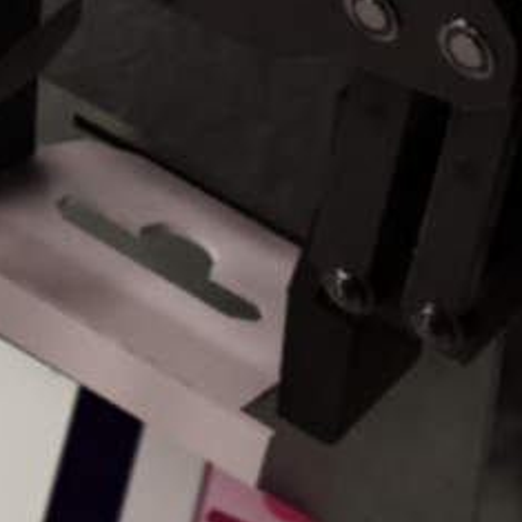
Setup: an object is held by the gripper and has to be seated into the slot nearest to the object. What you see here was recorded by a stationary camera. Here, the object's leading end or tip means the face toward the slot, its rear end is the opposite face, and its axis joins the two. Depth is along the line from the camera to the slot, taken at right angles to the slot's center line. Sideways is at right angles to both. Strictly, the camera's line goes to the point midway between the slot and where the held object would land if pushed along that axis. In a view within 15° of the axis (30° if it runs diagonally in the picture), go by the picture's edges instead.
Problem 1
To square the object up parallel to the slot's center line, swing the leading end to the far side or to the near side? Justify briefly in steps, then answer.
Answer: If it were straight, the object would be seen about 55° from end-on
It's seen about 41° from end-on
Its rear end leans 55 - 41 = 14° to the near side, so its leading end points to the far side
Answer: Near side
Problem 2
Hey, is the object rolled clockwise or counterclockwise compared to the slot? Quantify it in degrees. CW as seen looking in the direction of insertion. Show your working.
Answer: Across its leading end, its midline runs from (112, 145) to (355, 285)
Matched to the slot, that would run from (112, 147) to (355, 284)
So it's rolled about 1° clockwise
Answer: Clockwise, 1°
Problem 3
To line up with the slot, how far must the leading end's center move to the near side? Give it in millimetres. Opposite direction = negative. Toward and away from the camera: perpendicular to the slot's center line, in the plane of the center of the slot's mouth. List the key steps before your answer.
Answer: Leading end at (232, 214), slot at (230, 205)
Gap along the axis ≈ 0.6 mm
Pushed straight in, it lands at (235, 211)
Its miss has a component of 0.2 px to the far side
Scale that way ≈ 5.52 px/mm
Offset = 0.2 / 5.52 = 0.0 mm
Answer: 0.0
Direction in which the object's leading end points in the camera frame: [0.58, -0.32, 0.75]
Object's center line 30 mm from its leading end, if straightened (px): (60, 387)
